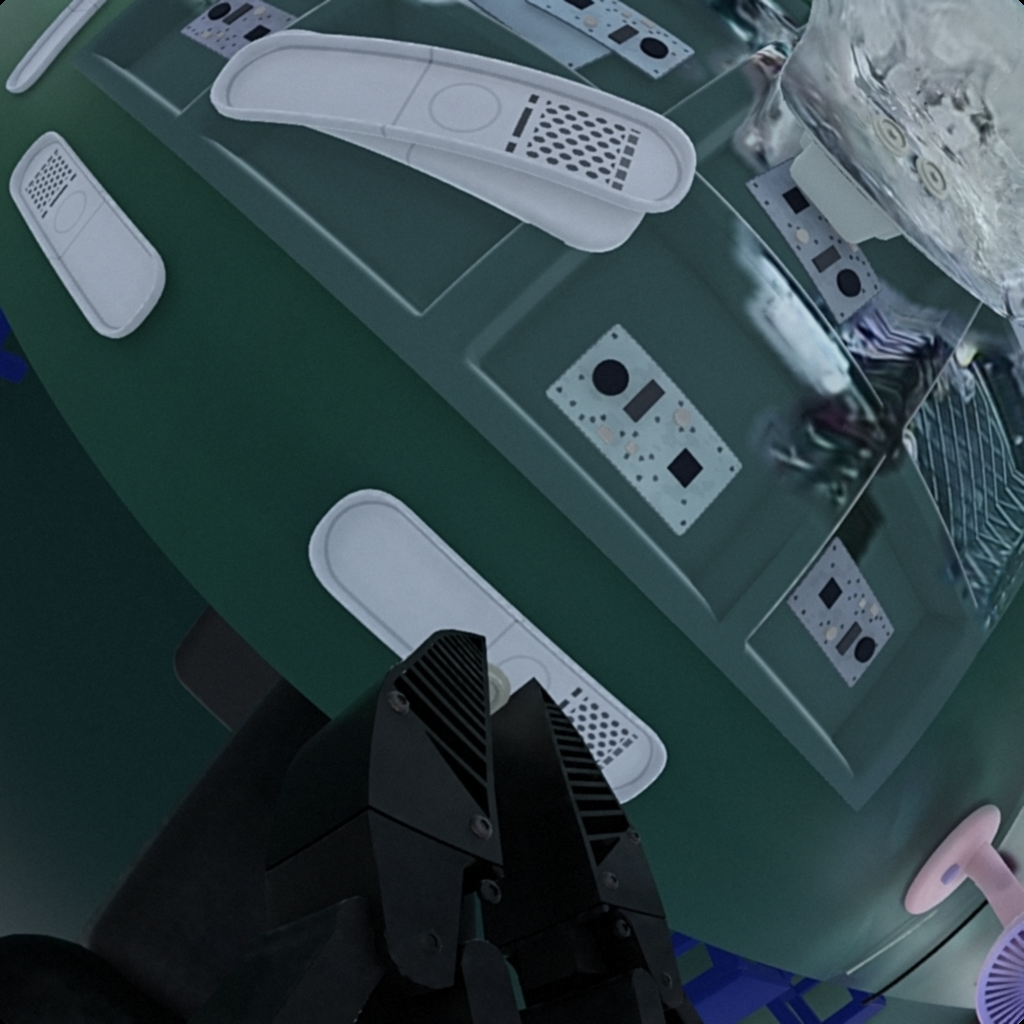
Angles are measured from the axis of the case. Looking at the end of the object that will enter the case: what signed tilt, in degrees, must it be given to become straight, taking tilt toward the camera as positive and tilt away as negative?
-13°

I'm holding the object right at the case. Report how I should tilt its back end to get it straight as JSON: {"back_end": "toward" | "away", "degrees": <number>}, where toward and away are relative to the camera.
{"back_end": "toward", "degrees": 13}

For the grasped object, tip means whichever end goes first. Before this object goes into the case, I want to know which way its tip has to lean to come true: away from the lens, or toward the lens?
Away from the lens

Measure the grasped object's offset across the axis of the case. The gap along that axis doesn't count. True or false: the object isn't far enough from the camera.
True

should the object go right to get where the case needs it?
yes

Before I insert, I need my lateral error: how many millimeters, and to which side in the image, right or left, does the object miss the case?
9.0 mm, left

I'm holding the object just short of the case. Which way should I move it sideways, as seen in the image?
Right.
